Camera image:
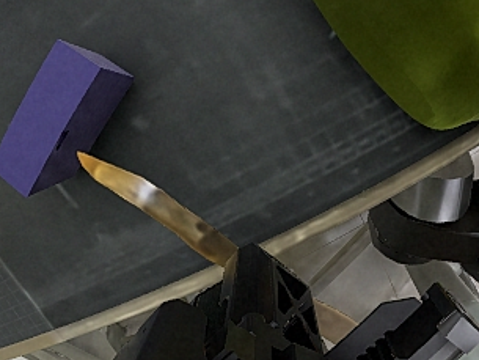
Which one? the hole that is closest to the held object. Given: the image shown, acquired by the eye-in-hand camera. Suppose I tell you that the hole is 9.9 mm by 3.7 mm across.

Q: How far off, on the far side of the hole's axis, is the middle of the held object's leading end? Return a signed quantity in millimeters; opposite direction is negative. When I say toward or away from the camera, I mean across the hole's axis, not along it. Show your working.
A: Leading end at (76, 152), hole at (61, 140)
Gap along the axis ≈ 8.9 mm
Pushed straight in, it lands at (60, 140)
Its miss has a component of 1.5 px to the near side
Scale that way ≈ 0.8 px/mm
Offset = 1.5 / 0.8 = 1.9 mm
So: -1.9

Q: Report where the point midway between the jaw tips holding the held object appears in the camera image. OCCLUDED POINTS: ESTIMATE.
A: (246, 265)

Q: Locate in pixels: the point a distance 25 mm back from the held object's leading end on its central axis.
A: (125, 188)

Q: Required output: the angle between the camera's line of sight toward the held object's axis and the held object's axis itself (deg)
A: 75

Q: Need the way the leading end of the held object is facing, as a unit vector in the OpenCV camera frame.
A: [-0.81, -0.58, -0.04]

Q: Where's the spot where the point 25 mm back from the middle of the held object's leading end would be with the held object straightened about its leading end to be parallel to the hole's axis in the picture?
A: (125, 188)
